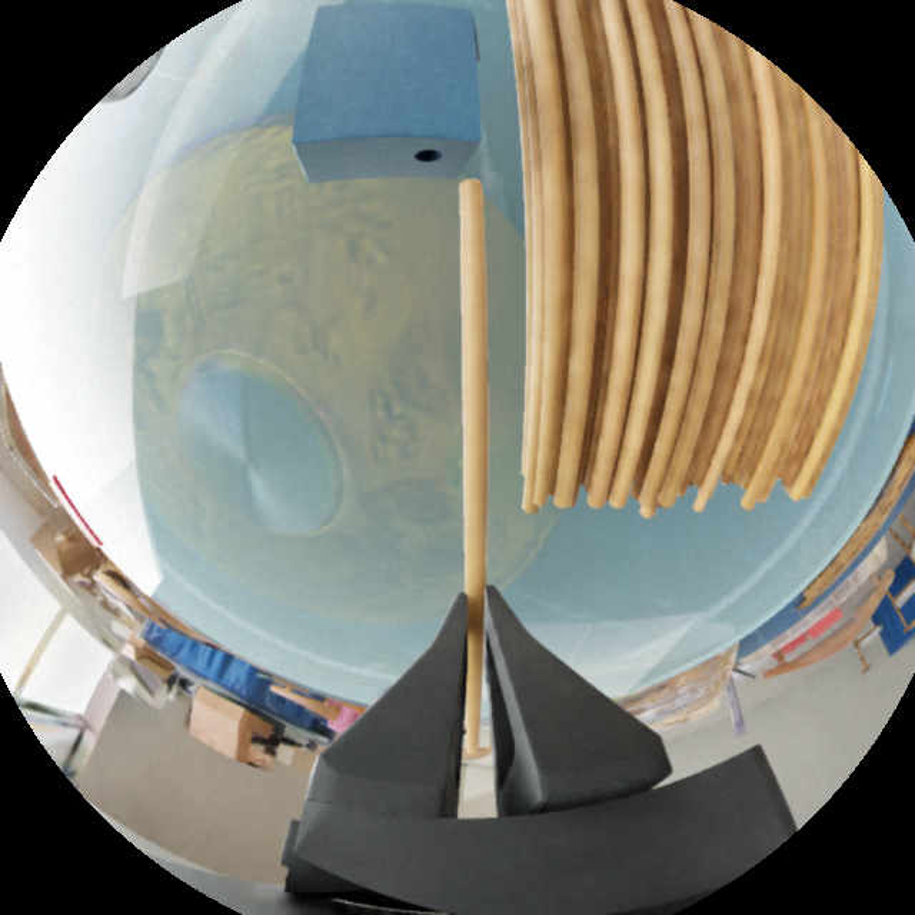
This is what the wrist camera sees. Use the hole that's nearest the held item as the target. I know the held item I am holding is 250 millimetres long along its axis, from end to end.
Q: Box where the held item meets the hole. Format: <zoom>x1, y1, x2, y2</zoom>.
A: <zoom>380, 120, 550, 290</zoom>
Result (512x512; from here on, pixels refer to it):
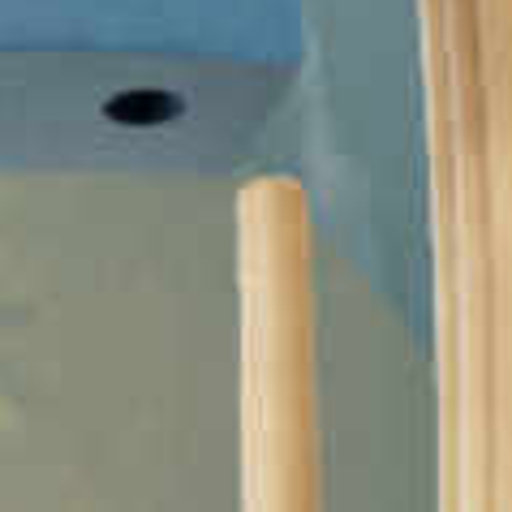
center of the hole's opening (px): [145, 107]
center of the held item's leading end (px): [272, 185]
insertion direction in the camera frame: [-0.02, -0.94, -0.35]
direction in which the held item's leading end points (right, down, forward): [-0.02, -0.93, -0.36]
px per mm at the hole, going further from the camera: 5.4
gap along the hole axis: 0.8 cm
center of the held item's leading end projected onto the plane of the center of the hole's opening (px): [269, 101]
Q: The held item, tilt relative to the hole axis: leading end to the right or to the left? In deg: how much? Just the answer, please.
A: 0 degrees
